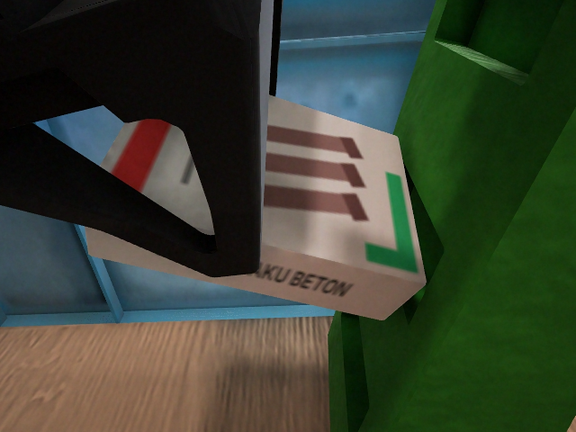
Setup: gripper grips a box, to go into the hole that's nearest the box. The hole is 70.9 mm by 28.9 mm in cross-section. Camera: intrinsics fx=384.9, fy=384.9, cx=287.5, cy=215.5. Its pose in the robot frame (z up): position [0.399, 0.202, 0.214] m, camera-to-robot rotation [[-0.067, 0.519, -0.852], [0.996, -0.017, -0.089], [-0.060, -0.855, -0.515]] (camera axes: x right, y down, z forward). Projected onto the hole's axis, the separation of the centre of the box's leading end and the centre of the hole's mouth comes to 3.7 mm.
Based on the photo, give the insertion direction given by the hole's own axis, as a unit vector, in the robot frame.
[0.00, 0.97, -0.22]

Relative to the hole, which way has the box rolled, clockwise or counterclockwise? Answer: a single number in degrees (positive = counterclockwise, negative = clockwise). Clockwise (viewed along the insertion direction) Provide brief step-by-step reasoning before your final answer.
Across its leading end, its midline runs from (375, 240) to (411, 197)
Matched to the hole, that would run from (377, 246) to (408, 190)
So it's rolled about 17° clockwise
Answer: -17

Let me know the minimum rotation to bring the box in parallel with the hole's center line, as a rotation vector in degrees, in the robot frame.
[9, -1, -5]

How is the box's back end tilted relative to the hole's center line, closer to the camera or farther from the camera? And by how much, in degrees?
closer, 9°

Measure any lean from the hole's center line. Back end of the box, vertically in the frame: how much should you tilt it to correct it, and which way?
5°, down

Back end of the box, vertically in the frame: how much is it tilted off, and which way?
5°, up

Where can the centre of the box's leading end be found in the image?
(392, 220)

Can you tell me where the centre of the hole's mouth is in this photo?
(401, 222)

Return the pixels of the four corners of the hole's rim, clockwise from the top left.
(397, 148), (444, 249), (408, 326), (377, 207)

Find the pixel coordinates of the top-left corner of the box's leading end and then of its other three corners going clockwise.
(398, 135), (428, 284), (384, 322), (369, 179)

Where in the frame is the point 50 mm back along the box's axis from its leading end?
(256, 182)

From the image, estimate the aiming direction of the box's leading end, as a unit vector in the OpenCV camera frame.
[0.95, 0.25, 0.19]

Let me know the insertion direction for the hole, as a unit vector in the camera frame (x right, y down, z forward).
[0.98, 0.18, 0.03]

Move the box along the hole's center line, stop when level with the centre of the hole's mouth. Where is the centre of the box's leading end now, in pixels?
(402, 221)

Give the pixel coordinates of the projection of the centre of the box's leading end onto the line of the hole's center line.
(391, 221)
